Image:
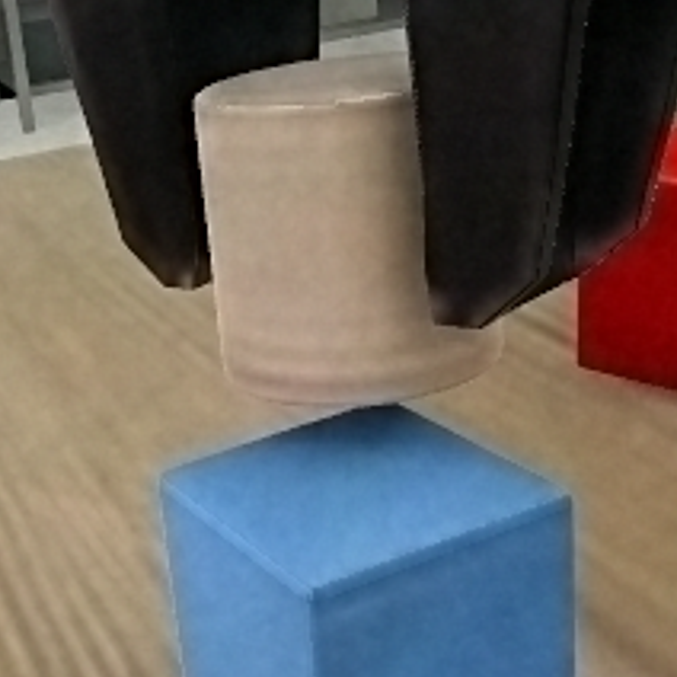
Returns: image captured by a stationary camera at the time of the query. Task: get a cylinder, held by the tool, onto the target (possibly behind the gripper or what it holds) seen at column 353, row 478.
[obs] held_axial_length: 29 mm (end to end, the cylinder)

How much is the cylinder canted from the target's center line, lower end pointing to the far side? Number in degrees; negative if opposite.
-3.1
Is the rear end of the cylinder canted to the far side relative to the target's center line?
Yes
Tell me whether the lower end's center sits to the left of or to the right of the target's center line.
Right
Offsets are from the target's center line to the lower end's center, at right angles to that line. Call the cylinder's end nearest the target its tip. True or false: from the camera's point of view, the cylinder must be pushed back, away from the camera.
False
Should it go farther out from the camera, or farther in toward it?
Farther in toward the camera, 20 mm.
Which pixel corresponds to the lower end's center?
(361, 360)
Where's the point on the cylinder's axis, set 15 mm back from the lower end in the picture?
(350, 220)
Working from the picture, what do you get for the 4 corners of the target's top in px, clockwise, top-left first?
(148, 469), (388, 391), (580, 488), (308, 589)
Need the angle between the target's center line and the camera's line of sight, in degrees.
63.6
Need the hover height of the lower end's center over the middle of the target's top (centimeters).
0.4
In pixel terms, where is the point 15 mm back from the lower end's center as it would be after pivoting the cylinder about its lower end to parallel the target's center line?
(352, 222)
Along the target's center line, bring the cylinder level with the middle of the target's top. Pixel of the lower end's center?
(363, 395)
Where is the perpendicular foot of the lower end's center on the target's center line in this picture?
(350, 440)
